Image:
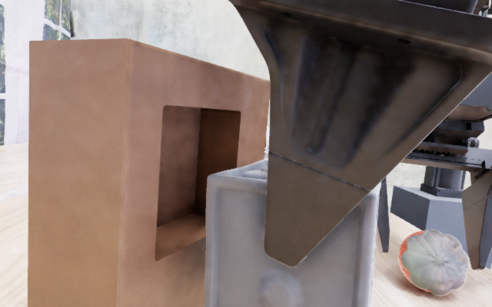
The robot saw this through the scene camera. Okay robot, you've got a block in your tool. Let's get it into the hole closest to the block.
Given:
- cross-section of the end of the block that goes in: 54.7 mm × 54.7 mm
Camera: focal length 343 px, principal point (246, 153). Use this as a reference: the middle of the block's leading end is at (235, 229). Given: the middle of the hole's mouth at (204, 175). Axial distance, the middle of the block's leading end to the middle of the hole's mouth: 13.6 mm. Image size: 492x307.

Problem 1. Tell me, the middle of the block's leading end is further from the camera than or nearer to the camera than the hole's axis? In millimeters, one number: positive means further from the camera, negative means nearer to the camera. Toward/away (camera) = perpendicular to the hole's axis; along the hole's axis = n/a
12.6

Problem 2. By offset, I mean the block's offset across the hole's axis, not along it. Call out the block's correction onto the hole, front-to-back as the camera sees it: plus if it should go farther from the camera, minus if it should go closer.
-12.6 mm

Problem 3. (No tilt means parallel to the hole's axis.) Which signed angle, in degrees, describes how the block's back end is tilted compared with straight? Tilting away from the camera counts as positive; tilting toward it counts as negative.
+3°

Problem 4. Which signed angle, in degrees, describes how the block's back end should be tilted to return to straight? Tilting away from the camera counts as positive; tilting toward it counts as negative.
-3°

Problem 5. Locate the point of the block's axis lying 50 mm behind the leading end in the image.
(359, 250)

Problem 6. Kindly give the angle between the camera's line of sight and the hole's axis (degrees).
57°

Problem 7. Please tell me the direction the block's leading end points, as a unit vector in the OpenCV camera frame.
[-0.92, -0.07, 0.38]

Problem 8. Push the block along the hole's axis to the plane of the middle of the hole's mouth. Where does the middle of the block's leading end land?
(208, 222)
